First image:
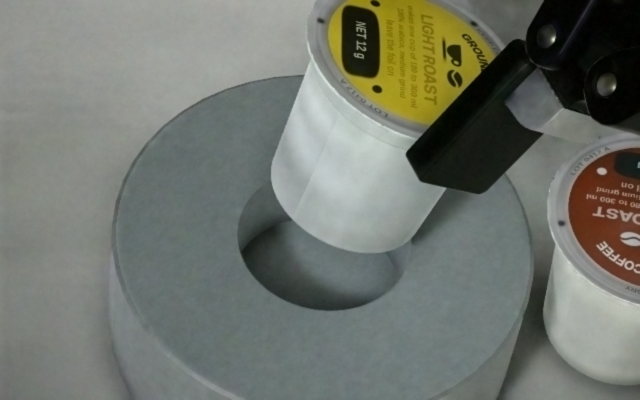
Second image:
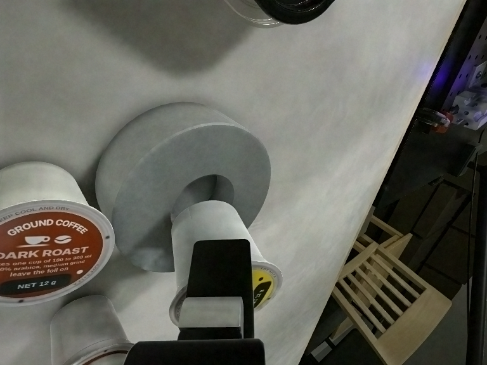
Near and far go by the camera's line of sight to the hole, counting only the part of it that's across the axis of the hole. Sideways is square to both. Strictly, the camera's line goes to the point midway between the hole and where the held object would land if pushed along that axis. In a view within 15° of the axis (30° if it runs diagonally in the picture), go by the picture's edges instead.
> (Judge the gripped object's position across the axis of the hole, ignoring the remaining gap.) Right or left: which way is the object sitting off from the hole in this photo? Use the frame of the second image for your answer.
left

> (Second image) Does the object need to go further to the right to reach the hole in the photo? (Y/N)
Y

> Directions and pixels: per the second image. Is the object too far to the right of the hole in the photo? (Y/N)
N

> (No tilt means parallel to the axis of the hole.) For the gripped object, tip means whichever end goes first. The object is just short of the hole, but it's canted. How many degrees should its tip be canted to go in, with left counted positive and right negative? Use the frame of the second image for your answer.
+16°

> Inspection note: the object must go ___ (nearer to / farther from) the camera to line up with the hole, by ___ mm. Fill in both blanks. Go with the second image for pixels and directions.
Nearer to, 1.6 mm

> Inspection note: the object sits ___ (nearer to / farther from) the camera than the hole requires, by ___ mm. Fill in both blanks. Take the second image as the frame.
Farther from, 1.6 mm

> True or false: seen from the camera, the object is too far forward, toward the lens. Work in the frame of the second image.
False
